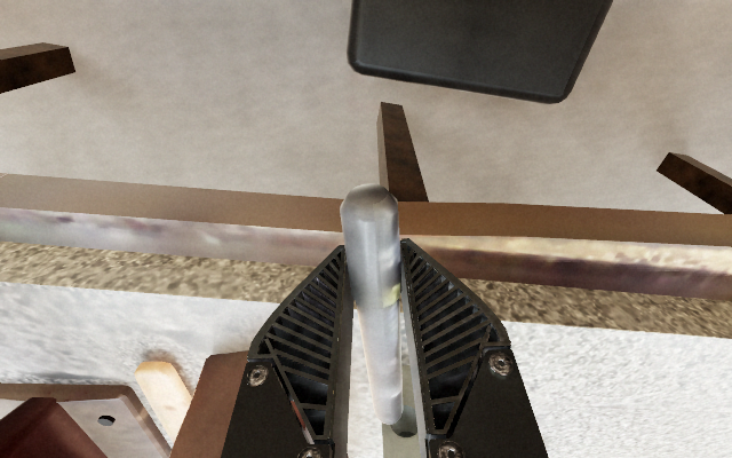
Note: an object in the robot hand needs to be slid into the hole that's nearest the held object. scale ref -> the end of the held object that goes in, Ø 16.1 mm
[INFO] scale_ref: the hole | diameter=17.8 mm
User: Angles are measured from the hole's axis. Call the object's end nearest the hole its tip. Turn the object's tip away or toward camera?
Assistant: toward
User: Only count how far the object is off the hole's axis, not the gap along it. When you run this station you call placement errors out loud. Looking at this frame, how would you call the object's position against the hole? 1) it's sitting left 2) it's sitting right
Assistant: 1
